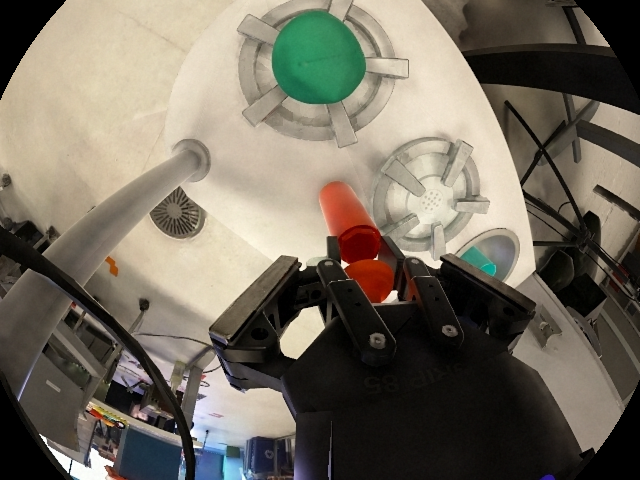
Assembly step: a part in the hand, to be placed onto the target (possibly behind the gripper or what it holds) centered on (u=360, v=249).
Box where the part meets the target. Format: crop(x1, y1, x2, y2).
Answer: crop(310, 210, 420, 320)
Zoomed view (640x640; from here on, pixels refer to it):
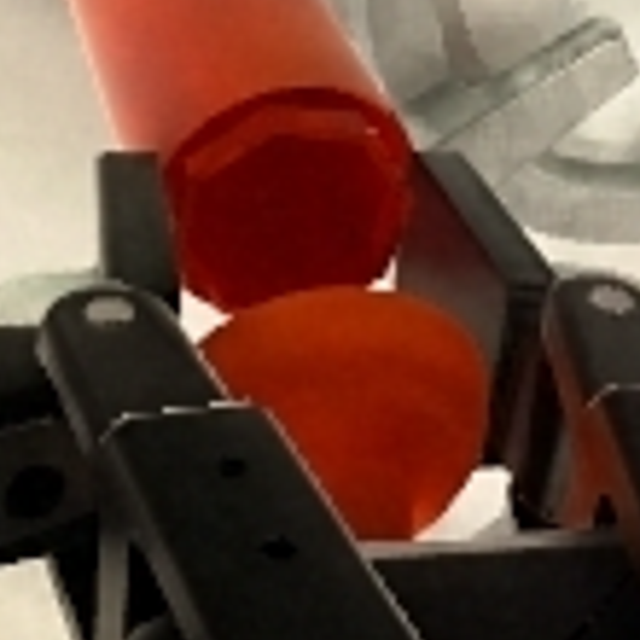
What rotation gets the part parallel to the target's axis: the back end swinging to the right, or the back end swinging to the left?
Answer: Right
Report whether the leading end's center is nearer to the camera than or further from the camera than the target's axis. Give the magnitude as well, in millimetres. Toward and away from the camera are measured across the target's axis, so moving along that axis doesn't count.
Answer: 2 mm further
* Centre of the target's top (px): [292, 227]
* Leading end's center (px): [320, 415]
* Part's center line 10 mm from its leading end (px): [335, 486]
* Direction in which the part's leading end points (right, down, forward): [-0.01, -0.56, 0.83]
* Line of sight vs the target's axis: 38 degrees
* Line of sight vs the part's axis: 45 degrees
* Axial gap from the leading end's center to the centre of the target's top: 29 mm
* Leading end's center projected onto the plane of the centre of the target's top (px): [270, 249]
